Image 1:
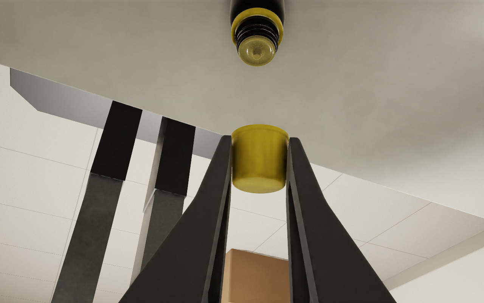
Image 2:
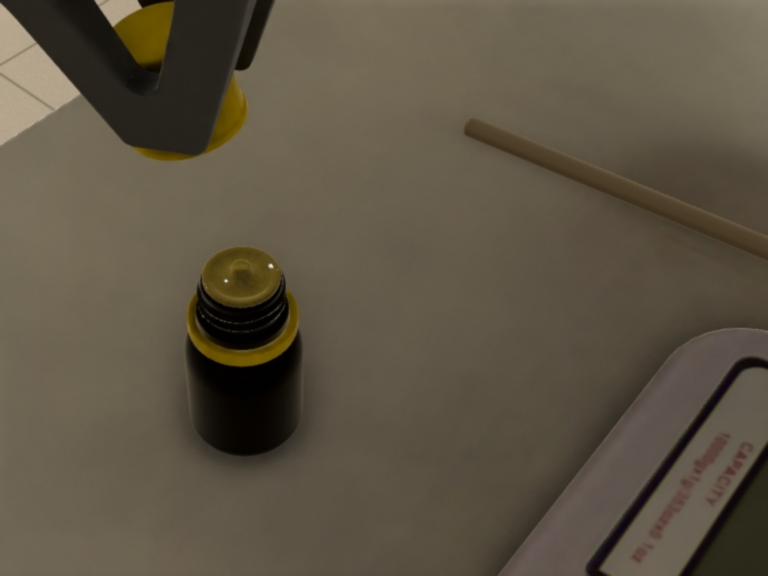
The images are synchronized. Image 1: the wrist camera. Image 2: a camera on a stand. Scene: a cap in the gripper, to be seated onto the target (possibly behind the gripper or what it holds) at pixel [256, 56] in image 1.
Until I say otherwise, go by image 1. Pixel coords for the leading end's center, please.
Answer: (260, 137)
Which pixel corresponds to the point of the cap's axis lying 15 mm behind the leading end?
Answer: (259, 175)
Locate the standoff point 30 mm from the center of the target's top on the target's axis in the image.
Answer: (256, 108)
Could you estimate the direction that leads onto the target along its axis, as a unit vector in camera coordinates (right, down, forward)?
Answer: [0.03, -0.78, 0.62]
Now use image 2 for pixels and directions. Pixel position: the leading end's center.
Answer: (188, 121)
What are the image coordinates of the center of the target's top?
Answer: (240, 264)
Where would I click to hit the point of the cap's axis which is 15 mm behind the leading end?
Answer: (163, 51)
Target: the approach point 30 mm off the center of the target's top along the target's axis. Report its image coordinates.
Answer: (236, 153)
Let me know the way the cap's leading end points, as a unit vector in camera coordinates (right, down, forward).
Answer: [0.18, 0.70, 0.69]
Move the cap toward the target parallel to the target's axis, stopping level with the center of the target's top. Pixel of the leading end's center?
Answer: (198, 261)
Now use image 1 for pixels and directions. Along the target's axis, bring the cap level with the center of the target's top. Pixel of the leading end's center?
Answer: (260, 72)
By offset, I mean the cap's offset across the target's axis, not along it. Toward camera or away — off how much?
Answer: 8.2 mm away from the camera.
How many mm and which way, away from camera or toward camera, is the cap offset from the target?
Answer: 8.2 mm away from the camera.
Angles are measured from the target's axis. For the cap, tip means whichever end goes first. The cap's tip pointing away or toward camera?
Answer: toward
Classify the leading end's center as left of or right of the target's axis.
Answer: right
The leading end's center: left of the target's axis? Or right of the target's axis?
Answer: right
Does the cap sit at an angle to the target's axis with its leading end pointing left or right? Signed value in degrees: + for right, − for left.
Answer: 1
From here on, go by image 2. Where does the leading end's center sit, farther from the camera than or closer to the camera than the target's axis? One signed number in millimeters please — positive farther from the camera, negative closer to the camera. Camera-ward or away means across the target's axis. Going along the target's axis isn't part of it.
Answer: 1.4
